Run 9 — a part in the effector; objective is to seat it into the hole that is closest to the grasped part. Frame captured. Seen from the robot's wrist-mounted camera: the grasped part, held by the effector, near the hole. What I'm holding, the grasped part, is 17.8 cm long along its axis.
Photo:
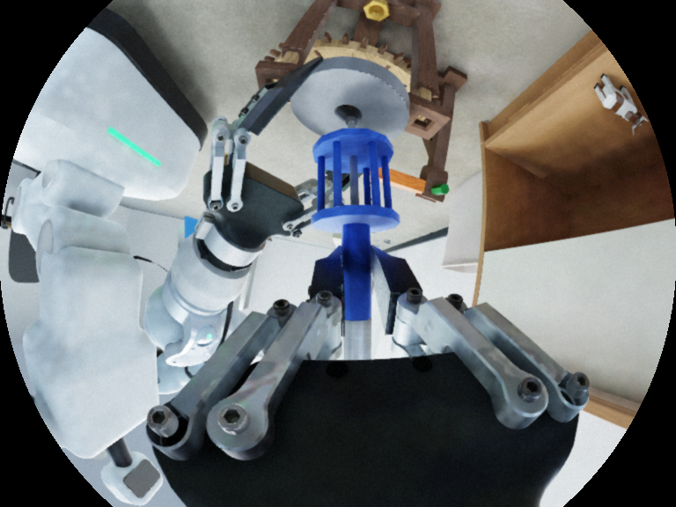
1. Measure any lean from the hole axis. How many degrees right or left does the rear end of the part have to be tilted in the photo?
12° left.
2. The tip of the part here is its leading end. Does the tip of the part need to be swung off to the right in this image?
Yes.
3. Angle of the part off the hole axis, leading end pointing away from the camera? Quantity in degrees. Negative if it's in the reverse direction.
+1
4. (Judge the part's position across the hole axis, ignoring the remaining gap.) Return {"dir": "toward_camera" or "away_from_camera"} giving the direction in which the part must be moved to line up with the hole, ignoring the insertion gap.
{"dir": "toward_camera"}
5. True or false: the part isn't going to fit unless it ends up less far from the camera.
True
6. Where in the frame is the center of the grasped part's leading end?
x=351, y=117
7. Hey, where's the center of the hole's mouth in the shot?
x=348, y=113
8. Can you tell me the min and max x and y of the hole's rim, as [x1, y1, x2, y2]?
[335, 105, 361, 121]
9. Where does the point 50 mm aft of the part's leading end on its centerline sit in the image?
x=354, y=183
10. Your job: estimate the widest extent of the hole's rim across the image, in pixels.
26 px
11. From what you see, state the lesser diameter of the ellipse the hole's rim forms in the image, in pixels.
15 px
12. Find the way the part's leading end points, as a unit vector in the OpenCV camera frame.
[-0.01, -1.00, 0.09]
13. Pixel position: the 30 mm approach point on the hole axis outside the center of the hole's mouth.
x=339, y=149
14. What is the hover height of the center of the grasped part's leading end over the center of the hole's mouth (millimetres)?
1.0 mm
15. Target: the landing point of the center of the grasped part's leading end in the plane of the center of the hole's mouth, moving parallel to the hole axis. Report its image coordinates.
x=351, y=116
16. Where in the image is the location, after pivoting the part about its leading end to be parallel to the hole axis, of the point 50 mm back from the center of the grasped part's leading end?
x=336, y=181
